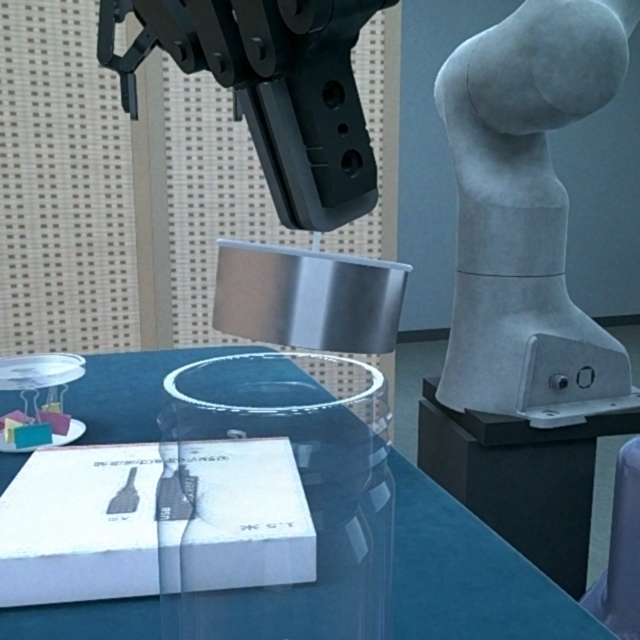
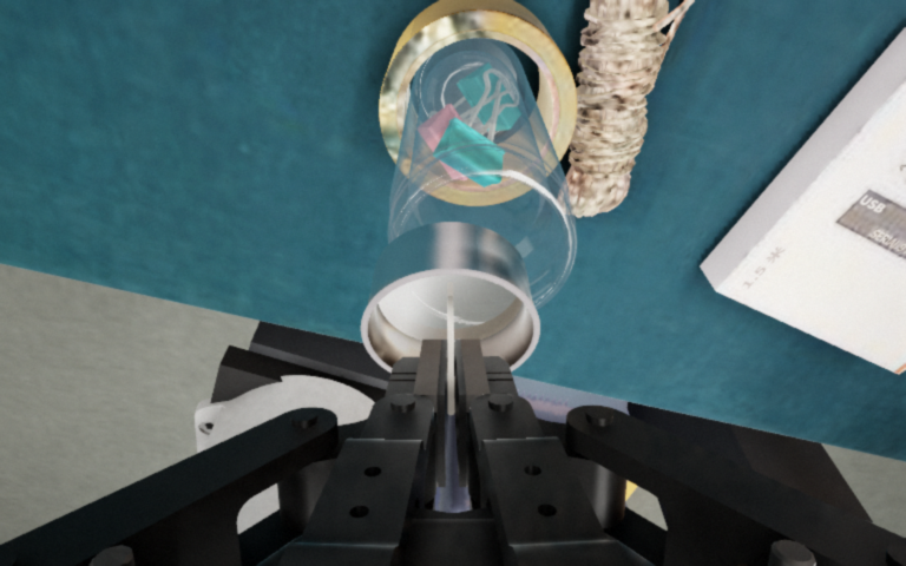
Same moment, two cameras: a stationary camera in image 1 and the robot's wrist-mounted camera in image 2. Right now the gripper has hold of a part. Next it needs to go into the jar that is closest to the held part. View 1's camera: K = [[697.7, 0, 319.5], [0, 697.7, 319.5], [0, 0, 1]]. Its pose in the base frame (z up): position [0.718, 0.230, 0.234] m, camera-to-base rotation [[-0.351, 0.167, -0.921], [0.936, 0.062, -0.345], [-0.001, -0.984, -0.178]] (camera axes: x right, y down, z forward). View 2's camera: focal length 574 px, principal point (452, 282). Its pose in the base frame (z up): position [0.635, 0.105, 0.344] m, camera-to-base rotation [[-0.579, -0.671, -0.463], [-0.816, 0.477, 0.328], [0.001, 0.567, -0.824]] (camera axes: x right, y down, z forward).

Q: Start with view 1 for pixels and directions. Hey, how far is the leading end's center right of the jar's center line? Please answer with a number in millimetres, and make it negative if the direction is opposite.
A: 7.6

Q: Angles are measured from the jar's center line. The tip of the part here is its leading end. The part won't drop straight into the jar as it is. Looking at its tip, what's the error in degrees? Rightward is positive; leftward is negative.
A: -8°

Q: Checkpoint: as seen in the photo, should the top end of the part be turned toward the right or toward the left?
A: left

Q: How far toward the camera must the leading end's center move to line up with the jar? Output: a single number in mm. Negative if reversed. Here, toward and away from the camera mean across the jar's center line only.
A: -7.8

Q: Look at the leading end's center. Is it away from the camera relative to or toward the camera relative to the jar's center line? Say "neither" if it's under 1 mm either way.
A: toward

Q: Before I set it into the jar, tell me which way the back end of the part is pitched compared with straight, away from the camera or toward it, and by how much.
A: Away from the camera by 6°

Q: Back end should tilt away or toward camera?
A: toward

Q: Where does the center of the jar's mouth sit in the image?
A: (275, 377)

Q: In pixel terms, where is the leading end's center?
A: (303, 337)

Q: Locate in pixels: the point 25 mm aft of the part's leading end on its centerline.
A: (316, 241)

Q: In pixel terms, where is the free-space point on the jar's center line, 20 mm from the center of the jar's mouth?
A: (274, 304)

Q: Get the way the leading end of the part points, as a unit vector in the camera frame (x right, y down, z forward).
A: [-0.13, 0.99, 0.08]

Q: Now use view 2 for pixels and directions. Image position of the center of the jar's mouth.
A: (482, 254)

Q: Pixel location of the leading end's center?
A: (450, 281)

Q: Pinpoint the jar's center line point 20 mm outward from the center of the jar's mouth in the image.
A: (485, 289)

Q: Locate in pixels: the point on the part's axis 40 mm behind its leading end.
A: (451, 389)

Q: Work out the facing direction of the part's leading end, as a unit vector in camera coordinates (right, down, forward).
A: [-0.01, -0.70, 0.72]

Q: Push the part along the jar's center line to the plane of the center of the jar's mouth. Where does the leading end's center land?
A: (450, 260)

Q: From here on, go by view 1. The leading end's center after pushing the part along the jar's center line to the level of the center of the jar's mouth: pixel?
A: (303, 384)
